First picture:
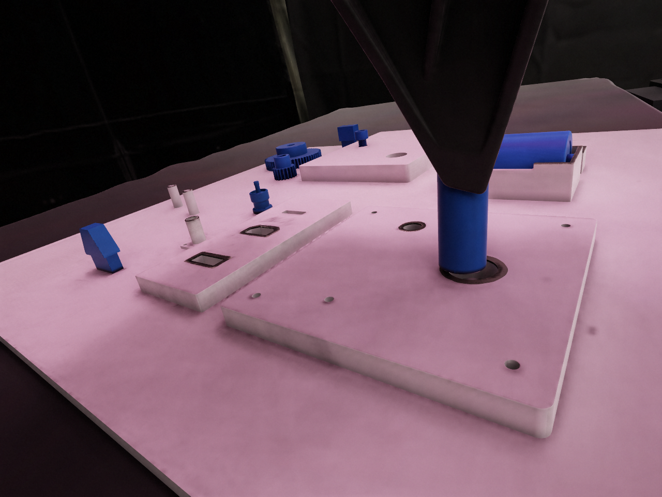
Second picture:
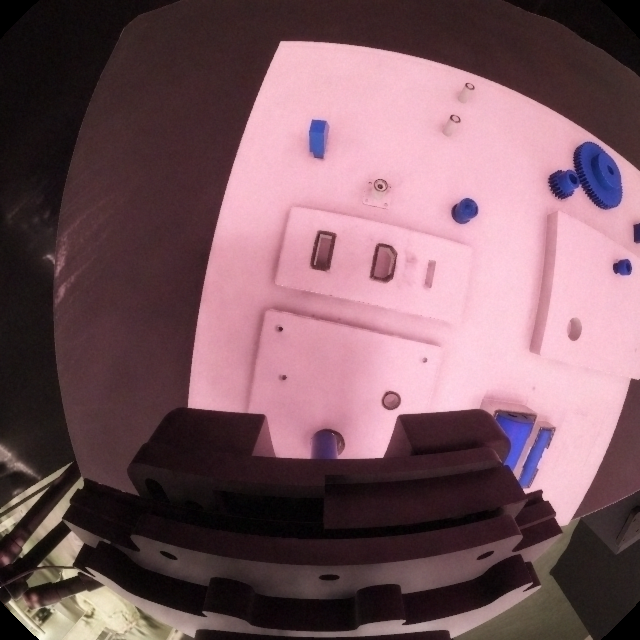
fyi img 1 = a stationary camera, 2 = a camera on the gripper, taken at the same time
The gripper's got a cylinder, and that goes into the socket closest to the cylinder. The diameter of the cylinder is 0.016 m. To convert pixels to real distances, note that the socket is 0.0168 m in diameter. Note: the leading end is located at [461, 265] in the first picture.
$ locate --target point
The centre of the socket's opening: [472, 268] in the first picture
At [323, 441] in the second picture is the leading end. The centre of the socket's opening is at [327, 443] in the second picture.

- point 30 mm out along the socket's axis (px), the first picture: [470, 187]
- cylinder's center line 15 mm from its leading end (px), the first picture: [462, 224]
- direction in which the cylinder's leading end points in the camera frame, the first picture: [0.11, 0.93, 0.35]
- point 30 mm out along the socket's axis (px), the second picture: [324, 468]
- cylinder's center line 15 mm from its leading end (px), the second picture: [323, 453]
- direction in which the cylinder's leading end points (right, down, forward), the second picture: [0.01, -0.09, 1.00]
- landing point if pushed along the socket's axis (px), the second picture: [324, 439]
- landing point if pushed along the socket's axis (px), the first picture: [462, 271]
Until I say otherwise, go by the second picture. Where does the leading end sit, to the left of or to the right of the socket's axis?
left
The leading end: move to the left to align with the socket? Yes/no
no
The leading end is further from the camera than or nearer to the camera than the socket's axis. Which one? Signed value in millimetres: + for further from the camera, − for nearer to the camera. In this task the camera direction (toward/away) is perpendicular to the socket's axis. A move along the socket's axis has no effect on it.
-2.8
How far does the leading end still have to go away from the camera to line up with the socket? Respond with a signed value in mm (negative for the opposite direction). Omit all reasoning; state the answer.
2.8
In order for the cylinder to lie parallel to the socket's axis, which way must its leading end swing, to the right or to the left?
right
